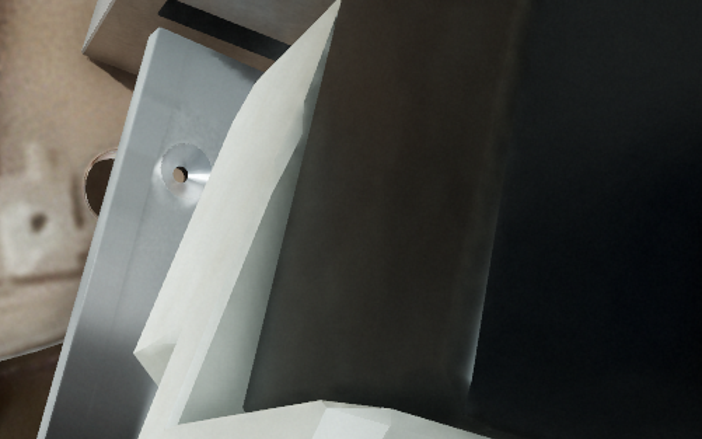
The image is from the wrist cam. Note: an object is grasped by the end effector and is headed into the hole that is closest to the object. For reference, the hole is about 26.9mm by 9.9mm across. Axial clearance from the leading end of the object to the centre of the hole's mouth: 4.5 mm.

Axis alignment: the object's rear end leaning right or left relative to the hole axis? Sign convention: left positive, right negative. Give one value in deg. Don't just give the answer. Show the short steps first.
Leading end at (213, 55)
50 mm back along its center line: (135, 345)
If it were straight, that would be at (122, 346)
The difference has a component of 11.8 px right
At about 6.3 px/mm, that's 11.8 / 6.3 = 1.9 mm
Its rear end leans asin(1.9 / 50) = 2° that way, so its leading end points left
Answer: -2
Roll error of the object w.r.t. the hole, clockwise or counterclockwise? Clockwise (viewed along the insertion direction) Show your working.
Across its leading end, its midline runs from (153, 29) to (269, 80)
Matched to the hole, that would run from (151, 32) to (273, 77)
So it's rolled about 7° clockwise
Answer: clockwise
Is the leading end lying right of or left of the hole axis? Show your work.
Leading end at (213, 55), hole at (238, 36)
Gap along the axis ≈ 4.5 mm
Pushed straight in, it lands at (220, 29)
Its miss has a component of 18.8 px left
Scale that way ≈ 6.08 px/mm
Offset = 18.8 / 6.08 = 3.1 mm
Answer: left
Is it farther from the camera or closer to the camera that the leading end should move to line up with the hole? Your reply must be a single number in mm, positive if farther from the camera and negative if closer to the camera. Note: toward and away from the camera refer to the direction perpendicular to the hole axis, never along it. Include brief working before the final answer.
Leading end at (213, 55), hole at (238, 36)
Gap along the axis ≈ 4.5 mm
Pushed straight in, it lands at (220, 29)
Its miss has a component of 0.4 px closer to the camera
Scale that way ≈ 2.03 px/mm
Offset = 0.4 / 2.03 = 0.2 mm
Answer: 0.2
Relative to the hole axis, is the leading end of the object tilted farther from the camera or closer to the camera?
farther
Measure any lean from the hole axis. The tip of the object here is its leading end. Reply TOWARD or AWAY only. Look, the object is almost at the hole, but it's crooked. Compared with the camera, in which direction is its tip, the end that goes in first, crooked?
AWAY
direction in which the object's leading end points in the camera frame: [0.25, -0.95, 0.18]
